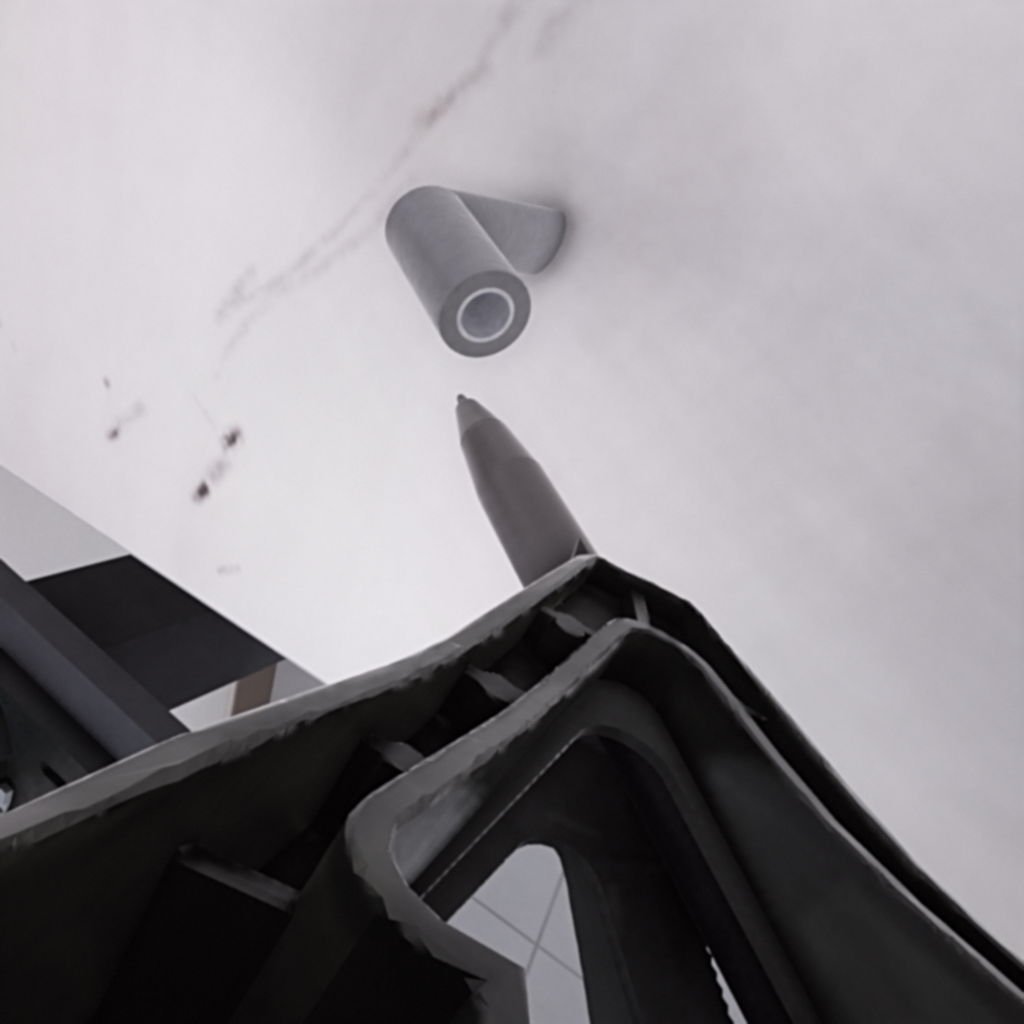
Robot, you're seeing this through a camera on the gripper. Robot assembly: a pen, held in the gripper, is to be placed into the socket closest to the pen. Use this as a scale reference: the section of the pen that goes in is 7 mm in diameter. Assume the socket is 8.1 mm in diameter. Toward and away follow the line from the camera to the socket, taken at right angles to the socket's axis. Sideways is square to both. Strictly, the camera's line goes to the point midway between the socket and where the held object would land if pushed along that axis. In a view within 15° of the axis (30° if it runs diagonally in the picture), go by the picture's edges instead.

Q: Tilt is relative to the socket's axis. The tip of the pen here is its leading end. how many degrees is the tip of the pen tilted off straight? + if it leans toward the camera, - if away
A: -3°
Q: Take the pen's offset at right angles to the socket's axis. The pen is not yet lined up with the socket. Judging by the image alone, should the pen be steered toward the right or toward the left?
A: Toward the right
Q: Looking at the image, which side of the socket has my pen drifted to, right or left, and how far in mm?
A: Left, 9.7 mm
